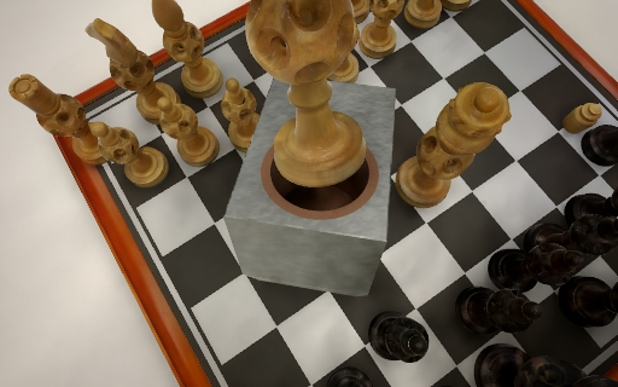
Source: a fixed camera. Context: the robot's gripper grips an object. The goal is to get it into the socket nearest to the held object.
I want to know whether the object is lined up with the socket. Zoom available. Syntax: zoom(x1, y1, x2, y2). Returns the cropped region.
zoom(170, 0, 520, 350)
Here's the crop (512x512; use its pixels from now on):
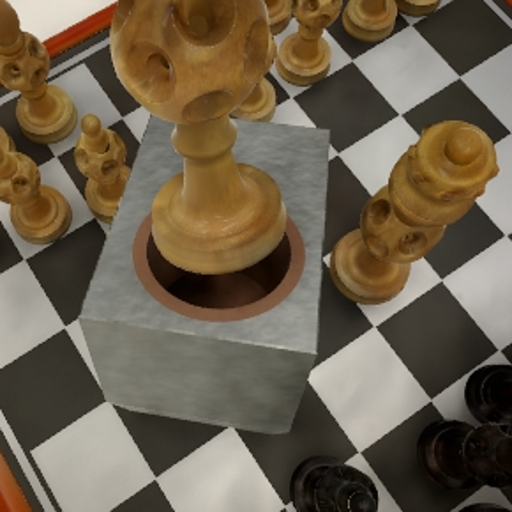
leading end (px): (219, 226)
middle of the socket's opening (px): (218, 248)
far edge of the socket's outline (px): (221, 196)
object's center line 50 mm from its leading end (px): (190, 47)
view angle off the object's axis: 46°
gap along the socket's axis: 9 mm
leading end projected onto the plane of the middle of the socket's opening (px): (218, 249)
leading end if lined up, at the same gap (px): (219, 226)
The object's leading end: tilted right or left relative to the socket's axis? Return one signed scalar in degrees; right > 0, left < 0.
+9
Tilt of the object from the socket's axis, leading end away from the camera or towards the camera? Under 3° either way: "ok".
towards
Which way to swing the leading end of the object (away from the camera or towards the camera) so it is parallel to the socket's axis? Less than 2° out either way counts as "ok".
away
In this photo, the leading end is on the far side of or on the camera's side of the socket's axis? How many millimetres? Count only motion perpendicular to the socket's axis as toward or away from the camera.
0 mm
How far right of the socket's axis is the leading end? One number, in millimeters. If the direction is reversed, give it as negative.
0
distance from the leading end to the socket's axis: 0 mm
